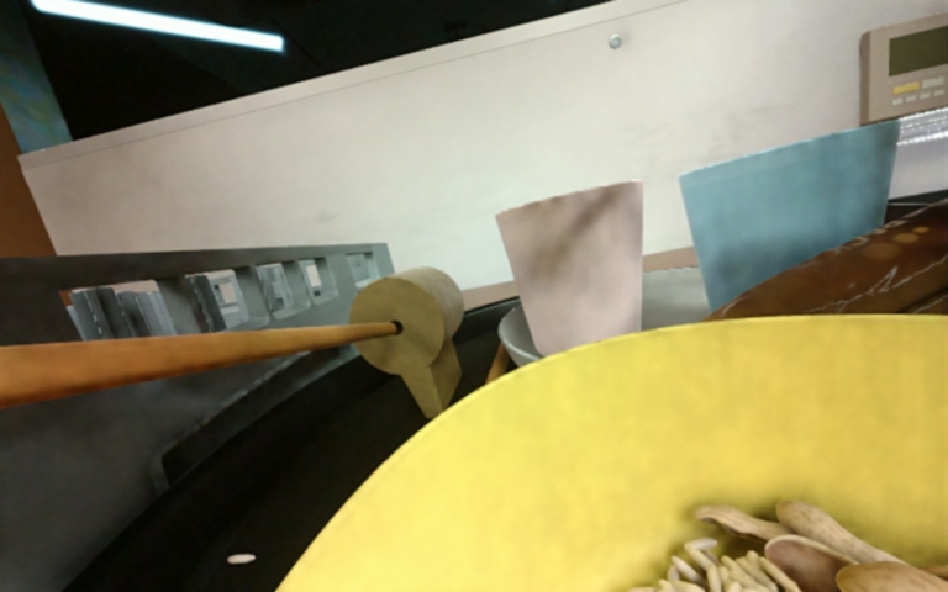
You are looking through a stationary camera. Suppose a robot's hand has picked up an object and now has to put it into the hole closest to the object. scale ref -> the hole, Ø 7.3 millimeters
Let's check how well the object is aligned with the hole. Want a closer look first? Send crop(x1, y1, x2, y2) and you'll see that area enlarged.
crop(310, 270, 440, 400)
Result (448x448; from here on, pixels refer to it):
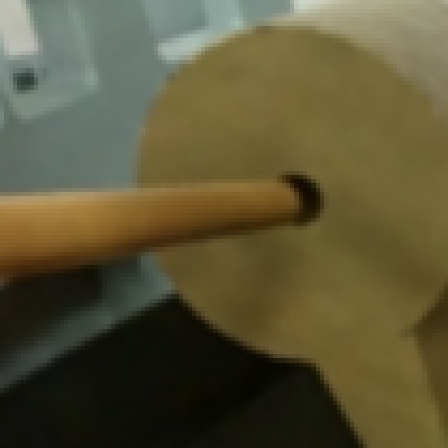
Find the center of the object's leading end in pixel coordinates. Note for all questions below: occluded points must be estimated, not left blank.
(282, 203)
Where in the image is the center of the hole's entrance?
(296, 200)
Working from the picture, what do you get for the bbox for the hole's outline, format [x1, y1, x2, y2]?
[269, 172, 323, 226]
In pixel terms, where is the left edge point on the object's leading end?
(261, 202)
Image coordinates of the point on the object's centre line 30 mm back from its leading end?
(137, 221)
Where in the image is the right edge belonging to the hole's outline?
(323, 201)
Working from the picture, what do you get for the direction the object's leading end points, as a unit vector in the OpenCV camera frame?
[0.22, 0.04, 0.97]
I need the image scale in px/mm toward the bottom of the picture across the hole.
7.3
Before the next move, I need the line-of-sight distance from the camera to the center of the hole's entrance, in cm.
14.8 cm
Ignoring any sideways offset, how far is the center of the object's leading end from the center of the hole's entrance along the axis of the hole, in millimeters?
6.7 mm
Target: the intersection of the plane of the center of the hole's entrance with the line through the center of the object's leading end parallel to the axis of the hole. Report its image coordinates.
(303, 188)
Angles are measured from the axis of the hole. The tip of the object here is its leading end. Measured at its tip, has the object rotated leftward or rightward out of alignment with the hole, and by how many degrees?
Rightward, 4°
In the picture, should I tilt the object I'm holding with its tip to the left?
Yes
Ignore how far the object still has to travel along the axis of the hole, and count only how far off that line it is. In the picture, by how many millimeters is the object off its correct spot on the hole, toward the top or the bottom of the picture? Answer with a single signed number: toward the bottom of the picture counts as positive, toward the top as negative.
-1.7 mm
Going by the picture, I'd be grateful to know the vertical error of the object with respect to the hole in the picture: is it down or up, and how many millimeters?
Up, 1.7 mm
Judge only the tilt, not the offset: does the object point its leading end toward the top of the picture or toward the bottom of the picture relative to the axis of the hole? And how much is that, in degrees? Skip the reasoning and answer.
Down, 14 deg
